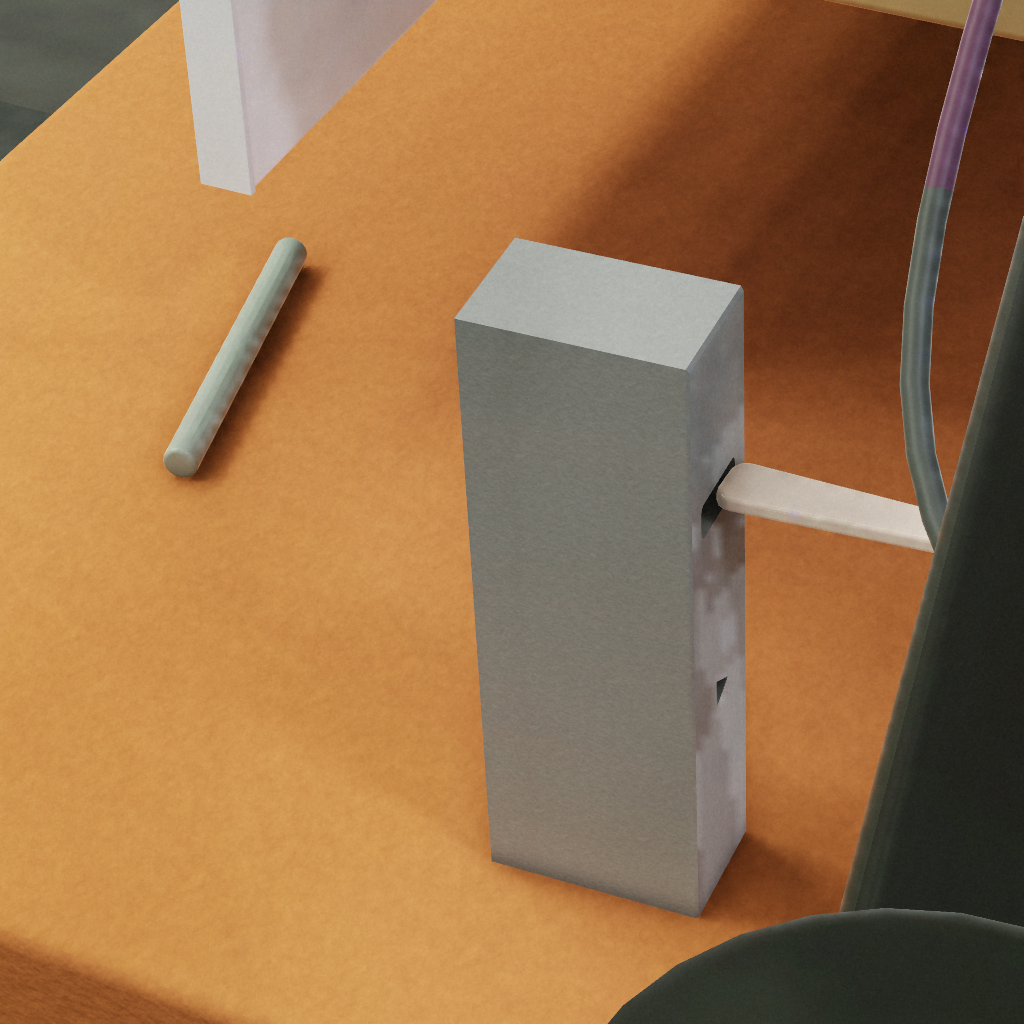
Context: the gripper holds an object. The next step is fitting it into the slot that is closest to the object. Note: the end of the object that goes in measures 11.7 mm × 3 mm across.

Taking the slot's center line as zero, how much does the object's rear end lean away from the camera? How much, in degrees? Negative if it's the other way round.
-1
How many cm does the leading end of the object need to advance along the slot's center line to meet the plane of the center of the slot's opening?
0.0 cm
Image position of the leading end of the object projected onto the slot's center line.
x=719, y=498
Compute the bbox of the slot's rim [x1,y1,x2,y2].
[701, 454, 735, 542]
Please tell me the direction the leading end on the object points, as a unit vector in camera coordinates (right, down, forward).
[-0.91, -0.22, 0.36]
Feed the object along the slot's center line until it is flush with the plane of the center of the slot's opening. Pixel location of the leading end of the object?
x=723, y=483
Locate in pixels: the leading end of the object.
x=724, y=483
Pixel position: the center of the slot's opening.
x=718, y=498
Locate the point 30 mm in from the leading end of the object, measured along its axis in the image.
x=887, y=521
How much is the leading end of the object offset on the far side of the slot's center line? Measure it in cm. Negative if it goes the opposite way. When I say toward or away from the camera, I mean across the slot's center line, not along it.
0.1
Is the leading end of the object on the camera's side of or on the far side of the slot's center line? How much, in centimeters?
far side, 0.1 cm
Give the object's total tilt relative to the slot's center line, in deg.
1°
